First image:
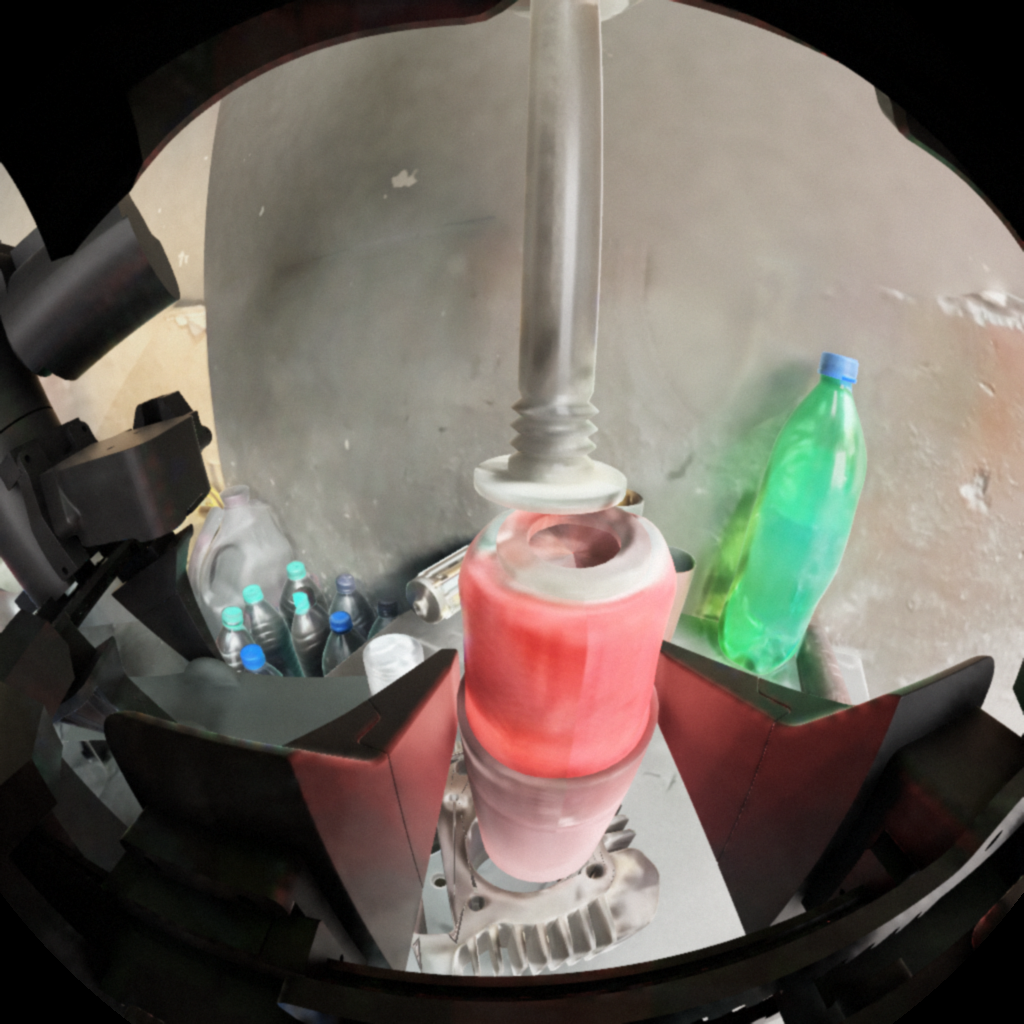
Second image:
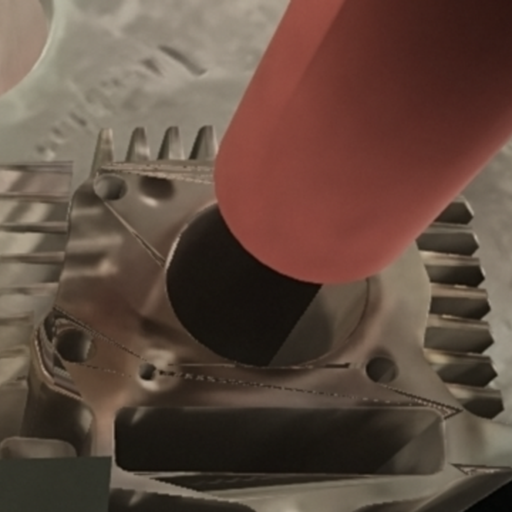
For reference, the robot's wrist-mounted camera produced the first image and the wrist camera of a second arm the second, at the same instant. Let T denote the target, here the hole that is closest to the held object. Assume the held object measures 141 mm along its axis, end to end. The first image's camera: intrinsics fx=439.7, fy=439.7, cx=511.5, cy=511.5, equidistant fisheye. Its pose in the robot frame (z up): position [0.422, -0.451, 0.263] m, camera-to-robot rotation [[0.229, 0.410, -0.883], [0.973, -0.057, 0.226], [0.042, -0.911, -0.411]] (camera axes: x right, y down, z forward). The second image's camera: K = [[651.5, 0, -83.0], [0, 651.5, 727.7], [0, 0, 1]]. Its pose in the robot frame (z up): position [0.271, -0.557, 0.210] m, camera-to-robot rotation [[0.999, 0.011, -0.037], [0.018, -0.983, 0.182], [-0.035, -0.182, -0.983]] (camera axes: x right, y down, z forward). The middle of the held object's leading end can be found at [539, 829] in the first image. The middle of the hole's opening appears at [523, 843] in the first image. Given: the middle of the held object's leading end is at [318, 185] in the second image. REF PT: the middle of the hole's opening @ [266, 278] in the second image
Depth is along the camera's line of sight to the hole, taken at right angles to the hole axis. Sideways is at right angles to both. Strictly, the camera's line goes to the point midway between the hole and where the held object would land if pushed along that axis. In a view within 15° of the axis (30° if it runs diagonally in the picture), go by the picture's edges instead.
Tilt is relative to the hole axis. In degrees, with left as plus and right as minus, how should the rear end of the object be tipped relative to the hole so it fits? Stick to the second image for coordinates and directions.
+6°
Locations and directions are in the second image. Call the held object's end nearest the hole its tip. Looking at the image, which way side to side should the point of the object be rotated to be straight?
Right
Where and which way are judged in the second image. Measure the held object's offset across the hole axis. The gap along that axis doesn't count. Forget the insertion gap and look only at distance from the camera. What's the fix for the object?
Move it toward the camera.
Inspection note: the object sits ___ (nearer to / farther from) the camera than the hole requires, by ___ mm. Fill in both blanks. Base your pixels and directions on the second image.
Farther from, 5.7 mm
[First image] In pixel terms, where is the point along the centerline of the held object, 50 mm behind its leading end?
[547, 780]
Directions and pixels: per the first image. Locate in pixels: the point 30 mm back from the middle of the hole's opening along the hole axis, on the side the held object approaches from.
[527, 814]
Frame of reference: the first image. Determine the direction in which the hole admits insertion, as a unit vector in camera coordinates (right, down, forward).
[-0.04, 0.91, 0.41]
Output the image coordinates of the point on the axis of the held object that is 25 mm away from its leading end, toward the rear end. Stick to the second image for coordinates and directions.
[411, 52]
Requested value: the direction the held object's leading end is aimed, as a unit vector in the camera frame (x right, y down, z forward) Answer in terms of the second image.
[-0.05, 0.12, 0.99]
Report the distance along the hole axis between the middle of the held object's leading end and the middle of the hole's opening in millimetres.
18.1 mm
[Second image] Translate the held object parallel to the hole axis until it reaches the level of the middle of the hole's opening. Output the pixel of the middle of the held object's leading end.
[276, 260]
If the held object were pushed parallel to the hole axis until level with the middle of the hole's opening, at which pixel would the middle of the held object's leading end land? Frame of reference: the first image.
[536, 845]
